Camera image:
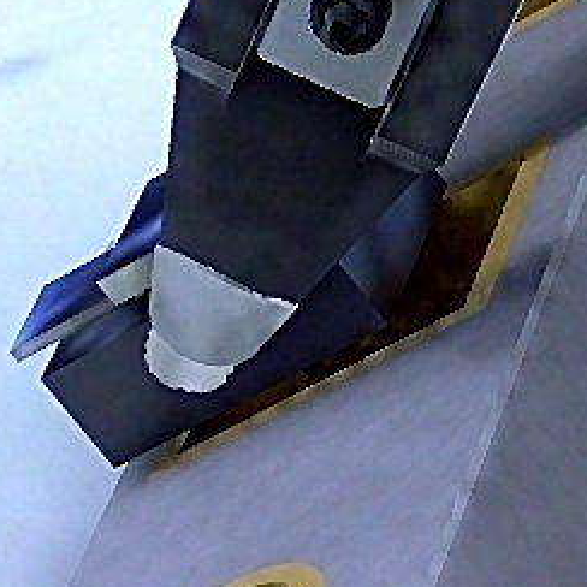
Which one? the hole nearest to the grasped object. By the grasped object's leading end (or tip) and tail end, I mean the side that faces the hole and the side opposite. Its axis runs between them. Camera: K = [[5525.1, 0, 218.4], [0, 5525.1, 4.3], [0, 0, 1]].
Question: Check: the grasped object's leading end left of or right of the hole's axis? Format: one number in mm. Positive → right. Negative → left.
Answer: -5
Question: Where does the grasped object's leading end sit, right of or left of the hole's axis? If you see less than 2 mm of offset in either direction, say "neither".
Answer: left
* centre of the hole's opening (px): (352,305)
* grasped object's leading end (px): (281,326)
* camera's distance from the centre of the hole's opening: 40.5 cm
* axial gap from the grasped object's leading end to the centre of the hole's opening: 2 mm
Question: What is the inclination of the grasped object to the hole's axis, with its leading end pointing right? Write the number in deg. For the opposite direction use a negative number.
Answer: 0
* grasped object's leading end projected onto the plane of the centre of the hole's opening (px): (295,342)
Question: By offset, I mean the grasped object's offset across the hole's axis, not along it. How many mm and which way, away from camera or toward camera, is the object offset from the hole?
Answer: 2 mm away from the camera.
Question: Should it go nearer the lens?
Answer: Yes
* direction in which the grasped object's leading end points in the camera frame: [0.60, 0.75, 0.26]
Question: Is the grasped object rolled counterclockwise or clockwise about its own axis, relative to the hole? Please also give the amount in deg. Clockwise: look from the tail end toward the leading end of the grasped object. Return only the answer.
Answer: counterclockwise, 1°
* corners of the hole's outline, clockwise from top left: (248,303), (524,157), (463,307), (178,454)
